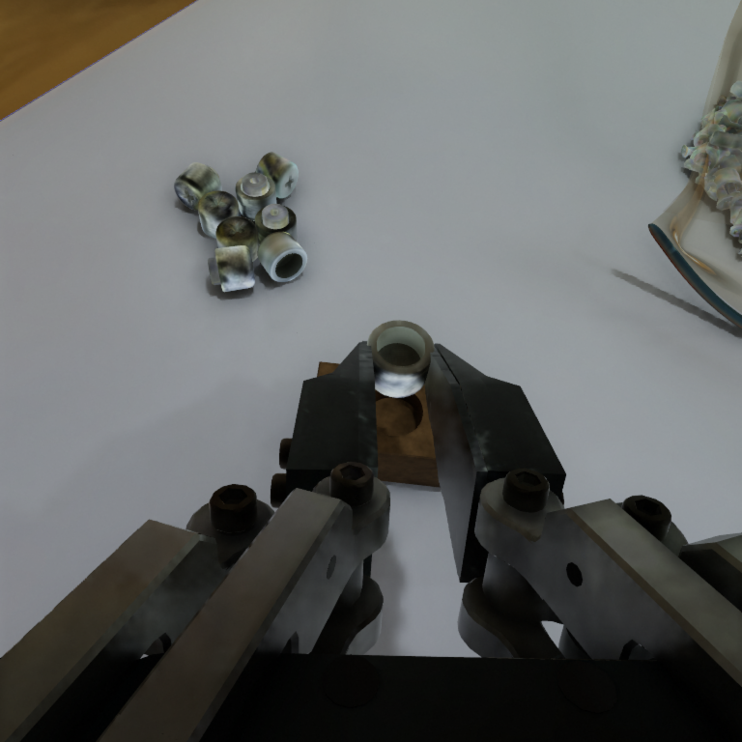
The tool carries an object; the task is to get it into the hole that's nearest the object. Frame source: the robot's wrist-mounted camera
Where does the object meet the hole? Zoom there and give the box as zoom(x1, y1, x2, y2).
zoom(280, 290, 510, 520)
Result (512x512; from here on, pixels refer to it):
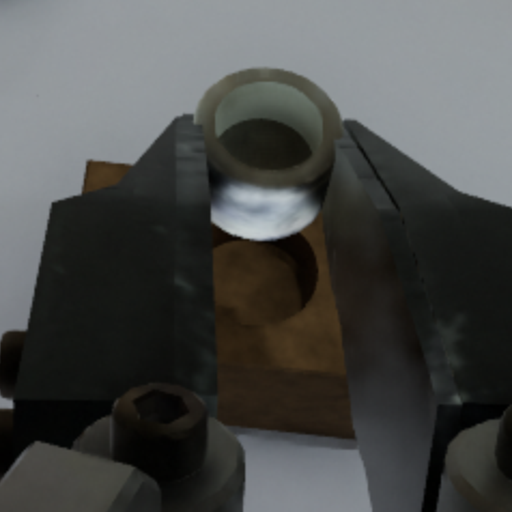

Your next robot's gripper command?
Move the object 1.5 mm to the right and 5.3 mm further from the camera. Then push it straight in.
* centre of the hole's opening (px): (255, 267)
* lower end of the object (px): (257, 188)
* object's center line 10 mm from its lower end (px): (267, 134)
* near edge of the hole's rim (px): (243, 324)
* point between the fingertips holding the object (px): (259, 138)
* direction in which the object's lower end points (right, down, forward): [-0.06, 0.54, 0.84]
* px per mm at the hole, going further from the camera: 7.0
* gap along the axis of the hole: 26.7 mm
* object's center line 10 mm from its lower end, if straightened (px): (268, 135)
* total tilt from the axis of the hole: 1°
